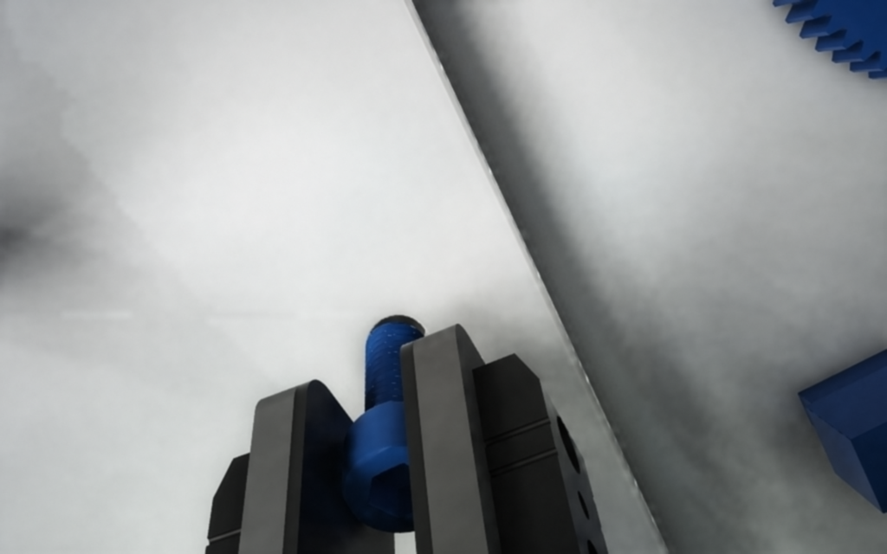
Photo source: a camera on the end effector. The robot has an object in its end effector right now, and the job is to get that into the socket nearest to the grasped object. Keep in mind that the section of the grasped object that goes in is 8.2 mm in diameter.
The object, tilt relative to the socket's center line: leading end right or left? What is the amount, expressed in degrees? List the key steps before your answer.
Leading end at (396, 345)
20 mm back along its center line: (399, 443)
If it were straight, that would be at (397, 387)
The difference has a component of 1.4 px right
At about 8.73 px/mm, that's 1.4 / 8.73 = 0.2 mm
Its back end leans asin(0.2 / 20) = 1° that way, so its leading end points left
So: Left, 1°
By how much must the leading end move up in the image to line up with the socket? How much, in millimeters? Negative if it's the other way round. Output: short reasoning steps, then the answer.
Leading end at (396, 345), socket at (398, 345)
Gap along the axis ≈ 12.8 mm
Pushed straight in, it lands at (395, 325)
Its miss has a component of 20.7 px up in the image
Scale that way ≈ 6.72 px/mm
Offset = 20.7 / 6.72 = 3.1 mm
So: -3.1
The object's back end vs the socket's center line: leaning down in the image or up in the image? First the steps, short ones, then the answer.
Leading end at (396, 345)
20 mm back along its center line: (399, 443)
If it were straight, that would be at (397, 387)
The difference has a component of 59.3 px down in the image
At about 8.39 px/mm, that's 59.3 / 8.39 = 7.1 mm
Its back end leans asin(7.1 / 20) = 21° that way, so its leading end points up in the image
So: Down
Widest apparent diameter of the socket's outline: 62 px
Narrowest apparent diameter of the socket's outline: 60 px
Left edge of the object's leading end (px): (364, 346)
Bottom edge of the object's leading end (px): (396, 371)
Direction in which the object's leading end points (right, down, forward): [-0.06, -0.51, 0.86]
